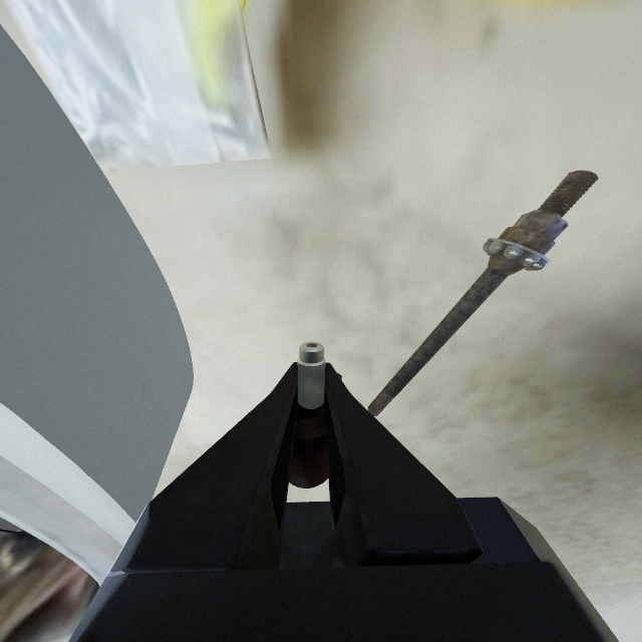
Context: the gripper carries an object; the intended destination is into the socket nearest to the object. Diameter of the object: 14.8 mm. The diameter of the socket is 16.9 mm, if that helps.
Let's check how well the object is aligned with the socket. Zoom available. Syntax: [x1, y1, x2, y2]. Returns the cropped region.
[270, 320, 400, 450]
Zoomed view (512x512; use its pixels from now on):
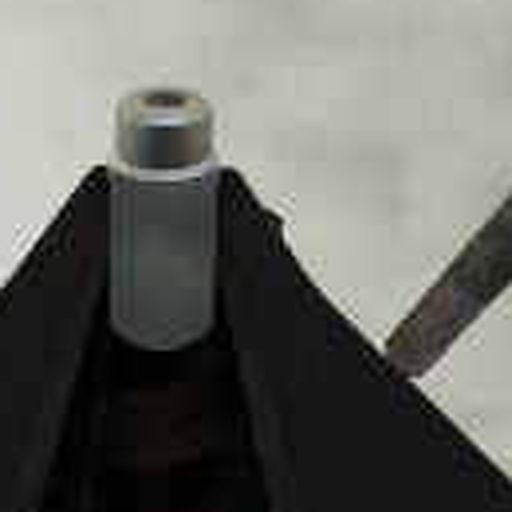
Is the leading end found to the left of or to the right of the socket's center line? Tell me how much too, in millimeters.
1.7 mm right
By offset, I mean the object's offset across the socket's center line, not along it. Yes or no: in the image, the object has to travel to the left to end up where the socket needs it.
Yes
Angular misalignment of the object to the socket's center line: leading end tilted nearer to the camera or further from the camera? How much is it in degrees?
13° nearer
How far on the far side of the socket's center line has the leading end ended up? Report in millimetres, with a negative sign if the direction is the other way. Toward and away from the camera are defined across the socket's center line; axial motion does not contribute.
-0.4
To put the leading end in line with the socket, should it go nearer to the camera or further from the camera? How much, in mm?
0.4 mm further
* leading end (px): (161, 324)
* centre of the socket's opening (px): (149, 334)
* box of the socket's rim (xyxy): [90, 288, 208, 387]
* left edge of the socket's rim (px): (90, 335)
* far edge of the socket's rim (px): (150, 288)
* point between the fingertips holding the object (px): (164, 198)
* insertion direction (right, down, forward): [-0.03, 0.90, 0.44]
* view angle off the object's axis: 53°
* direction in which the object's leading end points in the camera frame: [-0.02, 0.97, 0.23]
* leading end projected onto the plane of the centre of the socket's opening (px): (161, 336)
